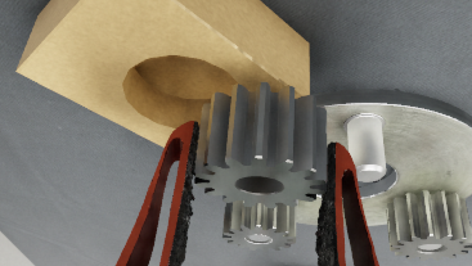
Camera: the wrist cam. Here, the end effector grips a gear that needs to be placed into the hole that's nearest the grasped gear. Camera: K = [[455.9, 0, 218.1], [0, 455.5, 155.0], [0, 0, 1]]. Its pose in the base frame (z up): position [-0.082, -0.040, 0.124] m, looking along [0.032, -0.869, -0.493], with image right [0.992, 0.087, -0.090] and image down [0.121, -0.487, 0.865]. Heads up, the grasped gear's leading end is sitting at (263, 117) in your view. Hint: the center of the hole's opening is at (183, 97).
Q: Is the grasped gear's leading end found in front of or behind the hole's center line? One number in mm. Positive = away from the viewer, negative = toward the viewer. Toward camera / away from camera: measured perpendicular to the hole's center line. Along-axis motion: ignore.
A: -3.0
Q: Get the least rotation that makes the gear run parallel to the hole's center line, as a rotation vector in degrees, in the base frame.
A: [-4, 0, 0]
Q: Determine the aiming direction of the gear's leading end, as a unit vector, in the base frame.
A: [0.00, 0.08, -1.00]
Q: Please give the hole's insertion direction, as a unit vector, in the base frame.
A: [0.00, 0.00, -1.00]
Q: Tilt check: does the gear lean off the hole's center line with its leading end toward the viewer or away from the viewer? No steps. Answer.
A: toward
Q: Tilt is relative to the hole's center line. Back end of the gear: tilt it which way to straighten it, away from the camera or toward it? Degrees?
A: Toward the camera, 4°
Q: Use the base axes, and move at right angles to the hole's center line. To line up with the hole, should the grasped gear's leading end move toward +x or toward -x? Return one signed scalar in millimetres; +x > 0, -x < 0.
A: -28.2
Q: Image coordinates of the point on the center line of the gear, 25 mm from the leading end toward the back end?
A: (259, 185)
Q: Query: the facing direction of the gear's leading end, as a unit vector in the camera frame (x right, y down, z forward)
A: [0.09, -0.90, 0.43]
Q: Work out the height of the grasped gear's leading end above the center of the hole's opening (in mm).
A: 7.0 mm
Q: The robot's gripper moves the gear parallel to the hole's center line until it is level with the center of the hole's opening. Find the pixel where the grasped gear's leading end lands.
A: (264, 100)
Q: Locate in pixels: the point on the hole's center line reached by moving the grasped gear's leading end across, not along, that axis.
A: (181, 113)
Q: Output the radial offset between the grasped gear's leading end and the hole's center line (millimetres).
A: 28.4 mm
